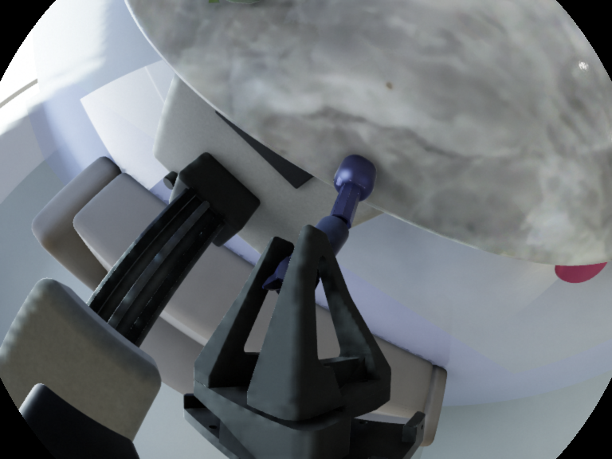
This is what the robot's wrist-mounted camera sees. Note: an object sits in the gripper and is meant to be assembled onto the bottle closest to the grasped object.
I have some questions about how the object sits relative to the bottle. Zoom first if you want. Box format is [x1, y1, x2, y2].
[290, 170, 390, 270]
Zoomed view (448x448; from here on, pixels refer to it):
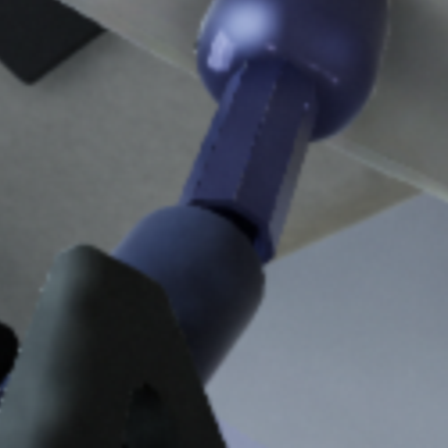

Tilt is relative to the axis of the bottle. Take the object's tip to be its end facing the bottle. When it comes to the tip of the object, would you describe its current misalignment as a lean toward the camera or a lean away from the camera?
Away

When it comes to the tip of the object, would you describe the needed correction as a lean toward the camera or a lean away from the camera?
Toward

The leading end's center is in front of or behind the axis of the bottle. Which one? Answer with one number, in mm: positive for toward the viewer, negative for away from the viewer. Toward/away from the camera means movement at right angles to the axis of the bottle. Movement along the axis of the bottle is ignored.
+2

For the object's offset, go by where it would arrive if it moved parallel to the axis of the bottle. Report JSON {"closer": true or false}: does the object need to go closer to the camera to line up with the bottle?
{"closer": false}

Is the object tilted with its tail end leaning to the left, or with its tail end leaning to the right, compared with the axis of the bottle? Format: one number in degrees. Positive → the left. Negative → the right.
+9.5

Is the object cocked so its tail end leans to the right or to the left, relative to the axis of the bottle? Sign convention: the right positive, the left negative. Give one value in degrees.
-9.5

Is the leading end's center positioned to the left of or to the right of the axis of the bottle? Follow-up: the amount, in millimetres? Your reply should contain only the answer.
Left, 2 mm

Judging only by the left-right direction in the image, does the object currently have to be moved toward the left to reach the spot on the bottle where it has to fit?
No
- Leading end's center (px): [194, 270]
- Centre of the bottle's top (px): [221, 239]
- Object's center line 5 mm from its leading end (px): [180, 289]
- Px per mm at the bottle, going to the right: 6.9
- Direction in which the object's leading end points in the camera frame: [0.47, -0.49, 0.74]
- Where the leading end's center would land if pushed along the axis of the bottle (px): [213, 223]
